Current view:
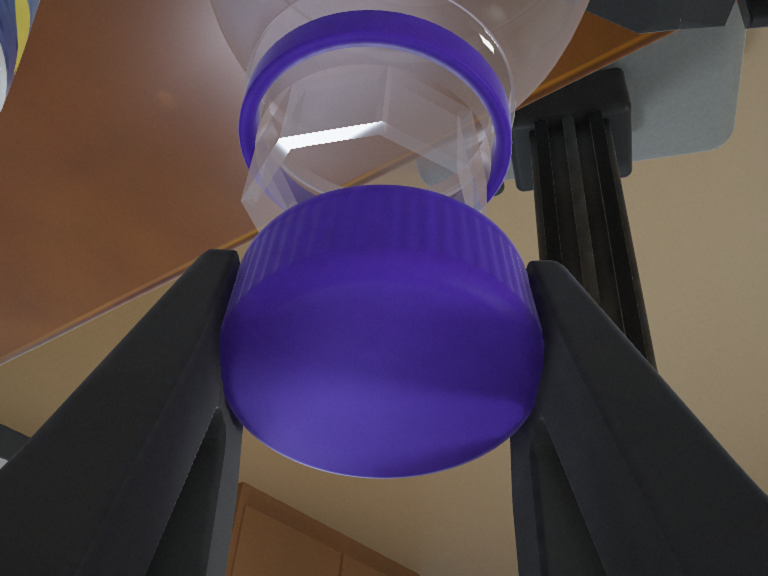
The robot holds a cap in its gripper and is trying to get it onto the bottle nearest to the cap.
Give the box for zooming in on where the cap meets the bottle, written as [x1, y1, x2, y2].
[180, 40, 620, 480]
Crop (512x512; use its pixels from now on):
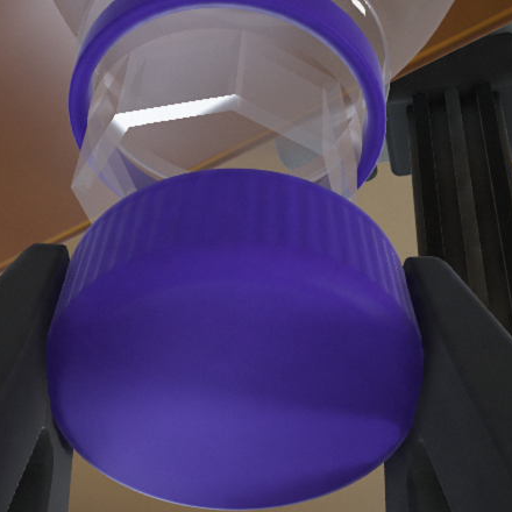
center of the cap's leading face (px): [235, 308]
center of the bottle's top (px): [215, 208]
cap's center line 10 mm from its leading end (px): [234, 395]
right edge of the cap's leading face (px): [402, 320]
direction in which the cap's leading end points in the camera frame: [0.01, -0.67, 0.75]
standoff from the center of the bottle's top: 5 mm
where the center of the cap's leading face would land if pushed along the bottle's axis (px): [239, 263]
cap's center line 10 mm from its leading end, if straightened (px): [226, 407]
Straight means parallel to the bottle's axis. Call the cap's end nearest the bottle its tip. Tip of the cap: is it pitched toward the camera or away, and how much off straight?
Away, 10°
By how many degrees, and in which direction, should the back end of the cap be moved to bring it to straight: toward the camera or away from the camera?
10°, away from the camera
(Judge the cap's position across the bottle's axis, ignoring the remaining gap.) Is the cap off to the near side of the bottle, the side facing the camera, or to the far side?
far
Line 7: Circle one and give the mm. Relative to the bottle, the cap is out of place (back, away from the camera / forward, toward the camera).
Back, away from the camera, 7 mm
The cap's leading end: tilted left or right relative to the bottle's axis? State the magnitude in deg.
3° left
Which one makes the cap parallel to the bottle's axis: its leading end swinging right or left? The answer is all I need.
right
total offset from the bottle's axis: 7 mm
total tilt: 10°
